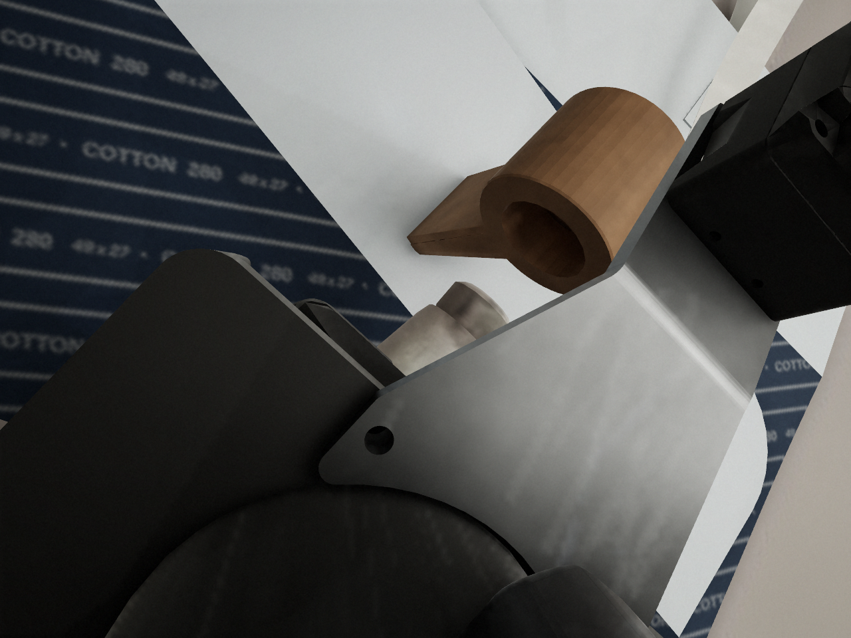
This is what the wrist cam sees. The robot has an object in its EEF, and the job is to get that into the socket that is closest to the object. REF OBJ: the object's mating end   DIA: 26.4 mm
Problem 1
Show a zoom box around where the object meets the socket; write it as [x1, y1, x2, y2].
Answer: [400, 180, 620, 400]
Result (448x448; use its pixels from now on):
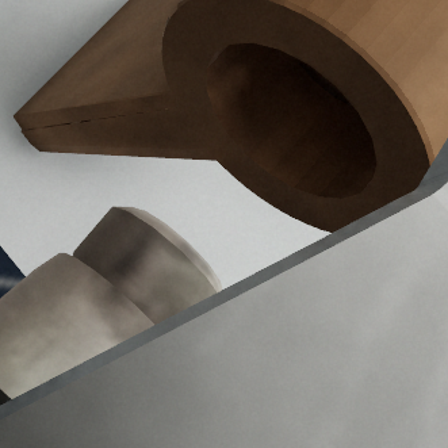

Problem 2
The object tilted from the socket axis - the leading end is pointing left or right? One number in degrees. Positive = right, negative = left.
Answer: 1

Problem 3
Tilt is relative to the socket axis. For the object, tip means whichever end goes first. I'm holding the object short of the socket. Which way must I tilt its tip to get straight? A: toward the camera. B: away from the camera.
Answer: B

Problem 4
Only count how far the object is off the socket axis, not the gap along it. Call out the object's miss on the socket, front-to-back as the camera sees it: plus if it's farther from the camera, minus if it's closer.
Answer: +15 mm

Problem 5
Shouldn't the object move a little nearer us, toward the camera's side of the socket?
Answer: Yes
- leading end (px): (175,251)
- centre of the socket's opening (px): (287,123)
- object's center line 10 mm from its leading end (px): (129,300)
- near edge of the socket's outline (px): (327,78)
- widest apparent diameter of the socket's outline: 202 px
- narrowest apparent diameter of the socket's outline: 109 px
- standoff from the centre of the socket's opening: 19 mm
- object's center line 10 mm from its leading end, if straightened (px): (132,299)
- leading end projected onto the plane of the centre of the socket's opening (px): (251,164)
